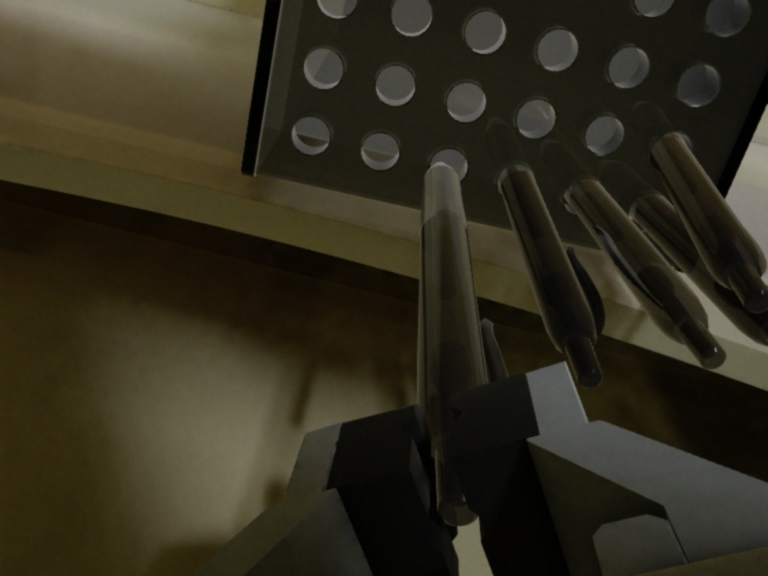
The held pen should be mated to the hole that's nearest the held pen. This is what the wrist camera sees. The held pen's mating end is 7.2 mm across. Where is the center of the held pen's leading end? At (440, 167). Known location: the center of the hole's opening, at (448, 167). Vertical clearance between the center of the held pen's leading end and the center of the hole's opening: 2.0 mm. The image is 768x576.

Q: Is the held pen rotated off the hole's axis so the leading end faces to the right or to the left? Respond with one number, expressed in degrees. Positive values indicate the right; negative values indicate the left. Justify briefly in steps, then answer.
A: Leading end at (440, 167)
50 mm back along its center line: (443, 228)
If it were straight, that would be at (449, 231)
The difference has a component of 5.3 px to the left
At about 4.4 px/mm, that's 5.3 / 4.4 = 1.2 mm
Its back end leans asin(1.2 / 50) = 1° that way, so its leading end points to the right
So: 1
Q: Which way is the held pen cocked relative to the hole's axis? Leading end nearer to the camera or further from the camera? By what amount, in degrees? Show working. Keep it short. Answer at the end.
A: If it were straight, the held pen would be seen about 17° from end-on
It's seen about 16° from end-on
Its back end leans 17 - 16 = 1° nearer to the camera, so its leading end points further from the camera
So: 1 deg further
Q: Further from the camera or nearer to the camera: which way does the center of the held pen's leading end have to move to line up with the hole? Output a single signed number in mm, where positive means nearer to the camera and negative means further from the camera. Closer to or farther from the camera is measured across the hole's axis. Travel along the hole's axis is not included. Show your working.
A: Leading end at (440, 167), hole at (448, 167)
Gap along the axis ≈ 2.0 mm
Pushed straight in, it lands at (439, 165)
Its miss has a component of 3.8 px nearer to the camera
Scale that way ≈ 3.31 px/mm
Offset = 3.8 / 3.31 = 1.1 mm
So: -1.1
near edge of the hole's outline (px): (445, 149)
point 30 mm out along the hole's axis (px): (454, 202)
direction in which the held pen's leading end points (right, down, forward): [0.05, -0.43, 0.90]
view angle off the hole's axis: 17 deg
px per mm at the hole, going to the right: 3.5
